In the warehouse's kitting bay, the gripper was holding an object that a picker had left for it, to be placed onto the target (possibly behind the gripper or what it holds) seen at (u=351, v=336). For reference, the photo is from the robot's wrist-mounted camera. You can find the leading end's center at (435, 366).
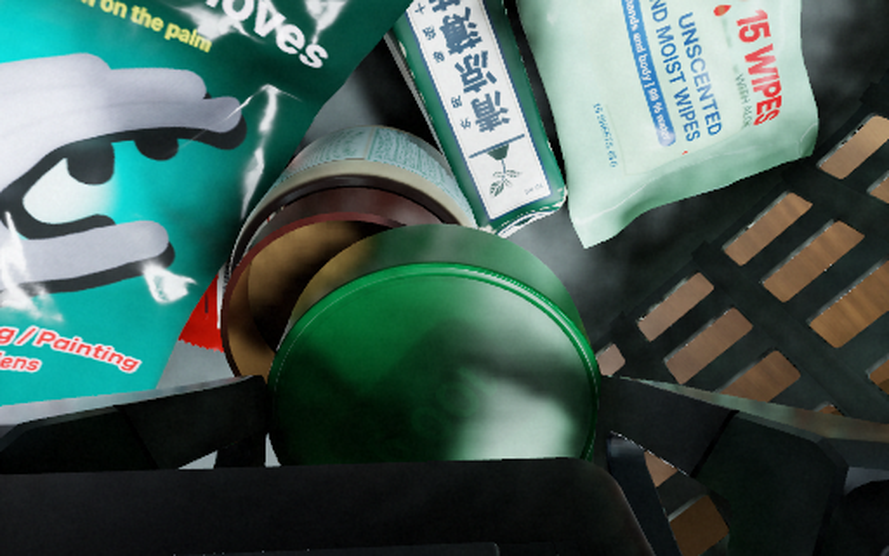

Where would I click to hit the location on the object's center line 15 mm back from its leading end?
(435, 405)
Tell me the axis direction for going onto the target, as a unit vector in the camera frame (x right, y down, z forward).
[-0.04, -0.41, 0.91]
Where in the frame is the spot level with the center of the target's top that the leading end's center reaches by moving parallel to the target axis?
(434, 353)
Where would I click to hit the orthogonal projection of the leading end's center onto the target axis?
(349, 348)
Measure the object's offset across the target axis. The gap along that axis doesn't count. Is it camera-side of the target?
No.
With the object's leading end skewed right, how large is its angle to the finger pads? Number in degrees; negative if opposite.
-0.8
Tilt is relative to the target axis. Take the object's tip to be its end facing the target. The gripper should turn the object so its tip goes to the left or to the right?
So the tip goes to the left.
